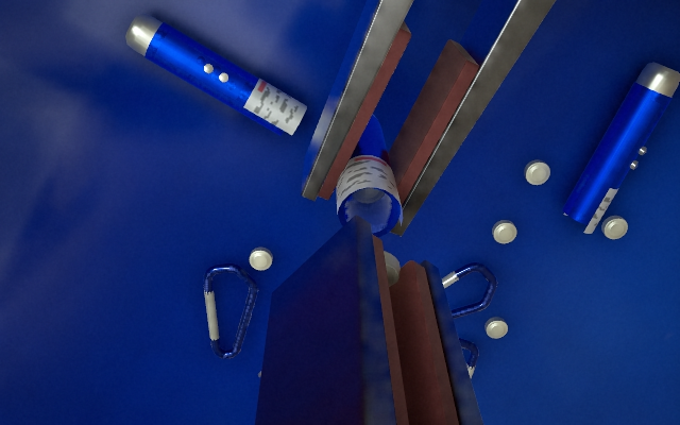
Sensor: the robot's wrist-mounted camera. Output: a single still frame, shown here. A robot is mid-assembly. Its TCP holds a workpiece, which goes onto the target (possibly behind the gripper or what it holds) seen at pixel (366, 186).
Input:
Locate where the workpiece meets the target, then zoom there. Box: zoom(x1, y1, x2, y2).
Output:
zoom(270, 90, 490, 310)
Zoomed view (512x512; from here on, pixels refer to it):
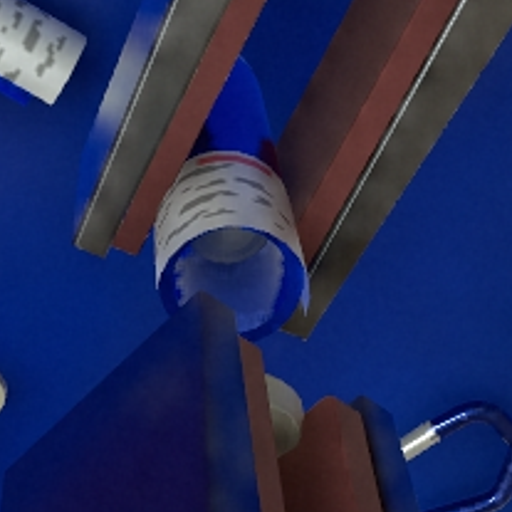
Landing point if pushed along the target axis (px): (228, 244)
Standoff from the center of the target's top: 32 mm
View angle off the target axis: 22°

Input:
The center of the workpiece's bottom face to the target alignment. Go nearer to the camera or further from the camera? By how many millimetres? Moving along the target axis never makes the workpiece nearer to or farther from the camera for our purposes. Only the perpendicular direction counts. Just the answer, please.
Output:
Nearer, 2 mm

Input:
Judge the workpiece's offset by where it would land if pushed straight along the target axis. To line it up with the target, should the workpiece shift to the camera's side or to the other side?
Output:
the camera's side

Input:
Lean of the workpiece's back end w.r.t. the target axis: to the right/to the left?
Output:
Left

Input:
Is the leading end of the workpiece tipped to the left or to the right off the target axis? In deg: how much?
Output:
Right, 11°
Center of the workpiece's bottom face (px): (246, 403)
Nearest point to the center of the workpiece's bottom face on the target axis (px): (243, 378)
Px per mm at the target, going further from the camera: 9.5

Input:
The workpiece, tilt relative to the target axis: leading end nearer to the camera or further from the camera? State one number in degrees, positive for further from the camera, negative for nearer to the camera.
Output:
-23
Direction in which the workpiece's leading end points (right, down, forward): [0.13, -0.74, 0.66]
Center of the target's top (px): (225, 224)
